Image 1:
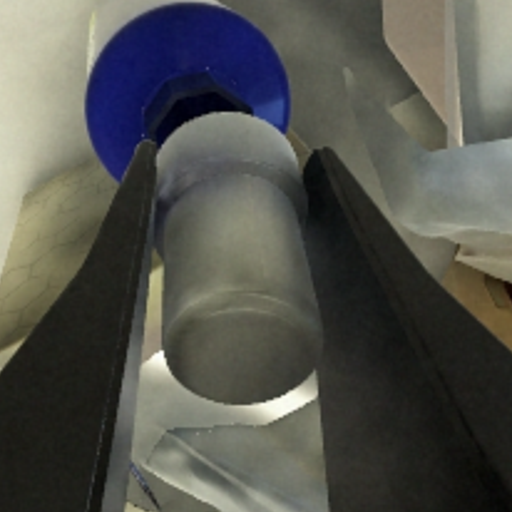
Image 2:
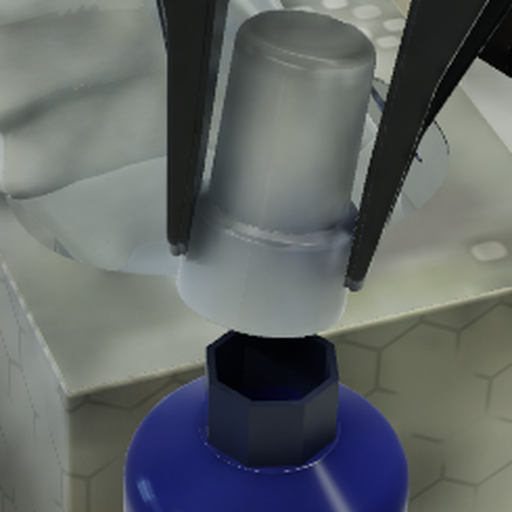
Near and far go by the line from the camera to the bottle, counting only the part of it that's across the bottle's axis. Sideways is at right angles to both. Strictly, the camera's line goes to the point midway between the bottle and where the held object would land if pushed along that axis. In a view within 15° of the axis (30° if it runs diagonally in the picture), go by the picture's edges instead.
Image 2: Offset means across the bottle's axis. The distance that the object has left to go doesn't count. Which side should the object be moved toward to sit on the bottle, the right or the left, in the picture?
right

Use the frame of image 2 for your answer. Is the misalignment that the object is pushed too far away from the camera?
Yes

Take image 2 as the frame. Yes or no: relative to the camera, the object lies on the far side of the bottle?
Yes

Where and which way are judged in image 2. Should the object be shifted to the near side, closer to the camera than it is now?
Yes

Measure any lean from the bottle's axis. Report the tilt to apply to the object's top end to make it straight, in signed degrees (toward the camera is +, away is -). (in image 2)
+11°

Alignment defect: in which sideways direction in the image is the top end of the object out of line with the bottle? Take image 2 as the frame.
Right

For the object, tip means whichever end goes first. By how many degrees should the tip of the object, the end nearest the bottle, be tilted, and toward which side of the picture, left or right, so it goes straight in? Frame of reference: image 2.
7° to the right

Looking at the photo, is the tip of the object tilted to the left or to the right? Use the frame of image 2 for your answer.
To the left.
